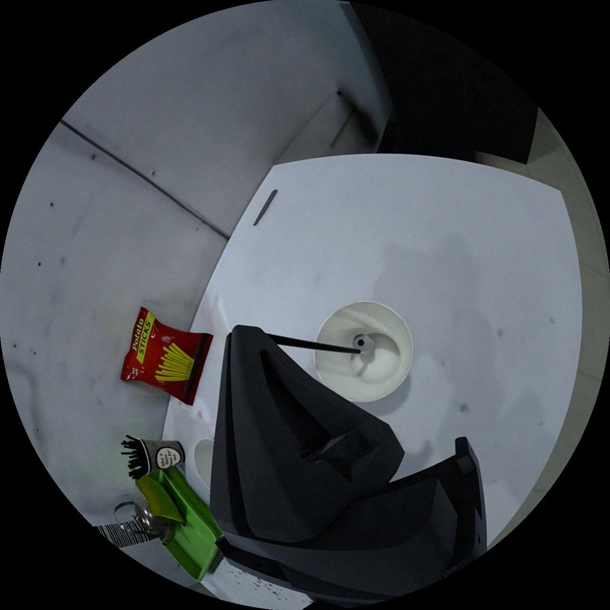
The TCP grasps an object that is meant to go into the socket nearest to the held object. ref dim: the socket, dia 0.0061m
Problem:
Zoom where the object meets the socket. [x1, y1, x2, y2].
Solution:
[300, 300, 400, 400]
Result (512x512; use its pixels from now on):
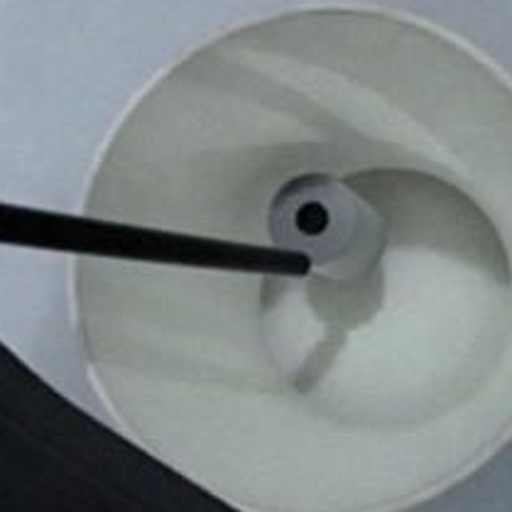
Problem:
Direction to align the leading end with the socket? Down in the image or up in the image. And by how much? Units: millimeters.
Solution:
8.3 mm up
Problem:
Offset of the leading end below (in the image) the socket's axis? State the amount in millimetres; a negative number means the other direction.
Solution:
8.3
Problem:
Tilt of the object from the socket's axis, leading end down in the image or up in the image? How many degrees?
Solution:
1° up
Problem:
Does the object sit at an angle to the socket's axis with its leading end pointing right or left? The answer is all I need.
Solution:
Right
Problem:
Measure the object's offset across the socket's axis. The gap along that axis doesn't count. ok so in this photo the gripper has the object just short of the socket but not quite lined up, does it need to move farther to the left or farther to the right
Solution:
farther to the right
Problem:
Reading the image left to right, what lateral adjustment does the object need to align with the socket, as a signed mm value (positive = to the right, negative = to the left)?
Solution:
+2.0 mm
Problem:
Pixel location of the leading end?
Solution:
x=298, y=264
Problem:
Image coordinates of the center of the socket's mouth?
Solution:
x=312, y=218
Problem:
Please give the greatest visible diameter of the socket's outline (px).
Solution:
35
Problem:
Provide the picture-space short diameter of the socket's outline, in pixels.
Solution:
33
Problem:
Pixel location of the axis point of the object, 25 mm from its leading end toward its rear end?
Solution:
x=229, y=256
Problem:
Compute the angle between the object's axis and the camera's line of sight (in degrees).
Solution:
25
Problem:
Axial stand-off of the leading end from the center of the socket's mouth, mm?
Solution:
Unclear when looking along the axis: roughly 0 to 16 mm. A look from the side would help.
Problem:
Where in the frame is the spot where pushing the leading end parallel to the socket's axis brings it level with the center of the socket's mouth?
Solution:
x=303, y=266
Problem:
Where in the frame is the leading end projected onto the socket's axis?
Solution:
x=307, y=215
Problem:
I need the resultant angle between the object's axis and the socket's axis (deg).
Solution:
12
